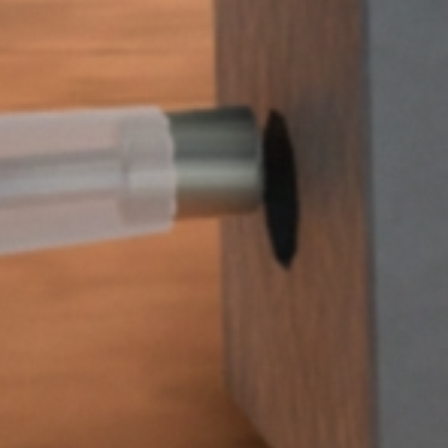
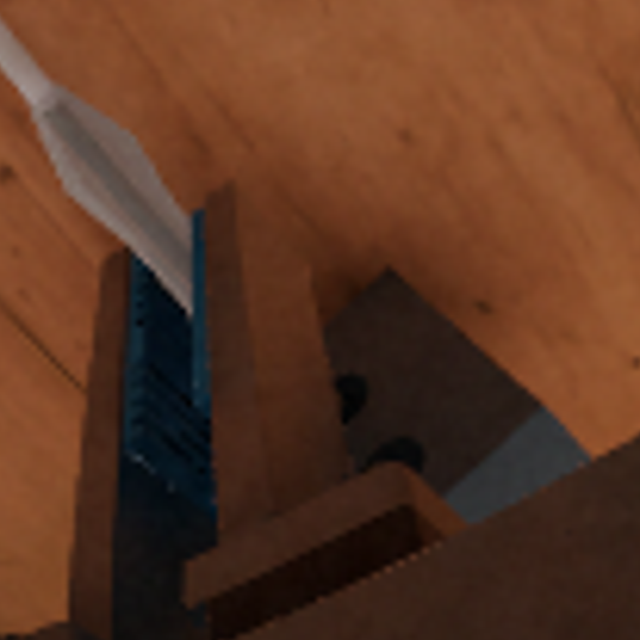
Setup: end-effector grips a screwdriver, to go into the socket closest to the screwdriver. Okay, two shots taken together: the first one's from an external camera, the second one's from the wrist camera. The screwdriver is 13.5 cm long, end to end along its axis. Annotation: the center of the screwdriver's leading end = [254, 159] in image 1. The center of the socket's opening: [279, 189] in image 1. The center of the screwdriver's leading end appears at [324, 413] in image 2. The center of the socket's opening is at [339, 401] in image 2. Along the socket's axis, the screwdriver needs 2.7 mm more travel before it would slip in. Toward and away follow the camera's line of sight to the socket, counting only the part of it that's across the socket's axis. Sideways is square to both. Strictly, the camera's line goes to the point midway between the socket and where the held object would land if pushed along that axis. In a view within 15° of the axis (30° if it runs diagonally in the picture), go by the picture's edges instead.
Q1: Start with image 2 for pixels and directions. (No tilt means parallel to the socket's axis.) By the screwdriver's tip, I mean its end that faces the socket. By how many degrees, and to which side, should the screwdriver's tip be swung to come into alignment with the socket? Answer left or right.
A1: 2 degrees, right
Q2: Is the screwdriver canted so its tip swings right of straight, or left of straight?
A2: Left
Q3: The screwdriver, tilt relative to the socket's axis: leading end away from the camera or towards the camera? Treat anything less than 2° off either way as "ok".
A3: ok
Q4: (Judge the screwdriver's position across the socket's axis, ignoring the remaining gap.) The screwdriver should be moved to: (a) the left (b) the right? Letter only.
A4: b
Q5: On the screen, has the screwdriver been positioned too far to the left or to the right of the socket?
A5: It has been positioned too far to the left.
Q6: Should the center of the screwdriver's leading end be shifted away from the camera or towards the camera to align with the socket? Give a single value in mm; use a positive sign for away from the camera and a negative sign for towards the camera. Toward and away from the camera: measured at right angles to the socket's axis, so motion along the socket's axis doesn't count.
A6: 3.0
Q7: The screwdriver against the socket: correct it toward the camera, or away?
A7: away
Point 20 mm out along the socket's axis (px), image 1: [35, 210]
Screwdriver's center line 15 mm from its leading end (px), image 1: [68, 177]
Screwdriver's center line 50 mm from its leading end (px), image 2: [149, 221]
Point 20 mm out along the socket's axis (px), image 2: [273, 336]
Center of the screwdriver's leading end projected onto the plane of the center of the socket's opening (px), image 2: [333, 421]
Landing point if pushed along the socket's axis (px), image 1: [287, 156]
